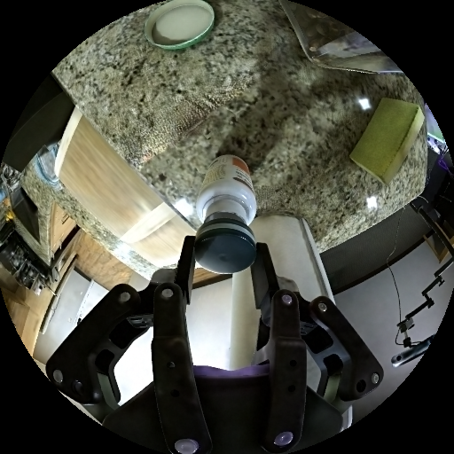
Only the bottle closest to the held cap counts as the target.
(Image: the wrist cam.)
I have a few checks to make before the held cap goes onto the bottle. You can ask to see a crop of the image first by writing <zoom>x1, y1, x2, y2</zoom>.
<zoom>170, 190, 270, 290</zoom>
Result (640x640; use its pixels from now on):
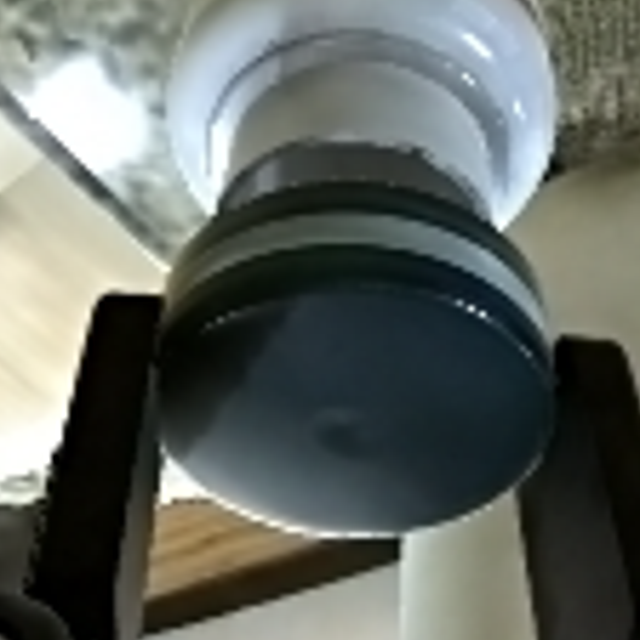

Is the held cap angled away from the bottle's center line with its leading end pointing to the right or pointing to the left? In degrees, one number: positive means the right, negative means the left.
0

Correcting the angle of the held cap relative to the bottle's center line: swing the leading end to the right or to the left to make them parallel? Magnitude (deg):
0 degrees

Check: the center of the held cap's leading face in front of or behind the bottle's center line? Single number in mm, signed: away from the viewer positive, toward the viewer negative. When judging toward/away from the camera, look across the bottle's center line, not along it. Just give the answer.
1.6

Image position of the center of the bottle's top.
(352, 248)

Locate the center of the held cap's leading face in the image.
(353, 330)

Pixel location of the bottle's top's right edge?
(496, 257)

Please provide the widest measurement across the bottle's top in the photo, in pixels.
286 px

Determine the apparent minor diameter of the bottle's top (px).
213 px

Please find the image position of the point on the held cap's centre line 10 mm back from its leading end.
(349, 403)

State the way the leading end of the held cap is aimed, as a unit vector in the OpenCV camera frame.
[0.03, -0.65, 0.76]

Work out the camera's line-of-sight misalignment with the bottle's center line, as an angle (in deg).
42 degrees

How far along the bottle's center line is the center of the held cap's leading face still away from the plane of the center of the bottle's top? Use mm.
11.1 mm

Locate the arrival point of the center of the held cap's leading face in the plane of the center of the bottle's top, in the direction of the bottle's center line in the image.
(357, 259)

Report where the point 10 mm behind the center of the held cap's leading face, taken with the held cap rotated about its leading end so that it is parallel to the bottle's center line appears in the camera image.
(348, 403)
